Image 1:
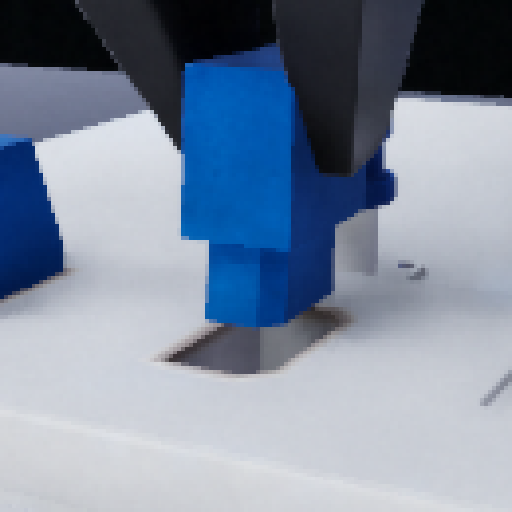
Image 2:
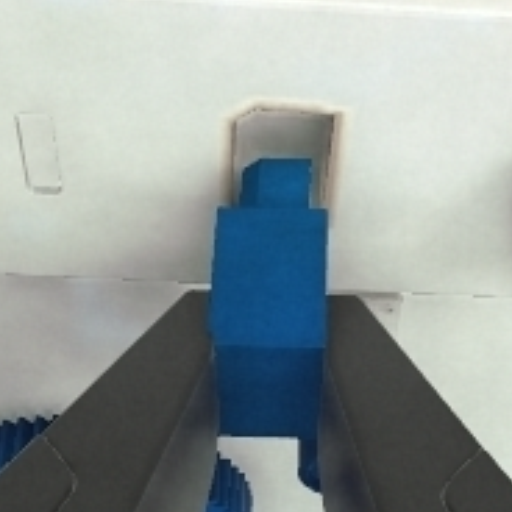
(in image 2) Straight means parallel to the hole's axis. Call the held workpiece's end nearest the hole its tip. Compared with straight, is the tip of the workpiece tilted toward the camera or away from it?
The tip is tilted 2° toward the camera.
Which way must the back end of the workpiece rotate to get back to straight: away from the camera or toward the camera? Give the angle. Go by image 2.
Toward the camera, 2°
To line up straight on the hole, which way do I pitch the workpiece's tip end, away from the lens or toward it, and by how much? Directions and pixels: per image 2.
Away from the lens, 2°
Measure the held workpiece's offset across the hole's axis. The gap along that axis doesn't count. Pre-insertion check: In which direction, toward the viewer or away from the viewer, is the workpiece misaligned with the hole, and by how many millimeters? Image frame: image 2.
Away from the viewer, 2.9 mm
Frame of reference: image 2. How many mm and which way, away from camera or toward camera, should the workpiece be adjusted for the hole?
2.9 mm toward the camera.
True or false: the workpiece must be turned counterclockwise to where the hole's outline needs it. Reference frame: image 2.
False
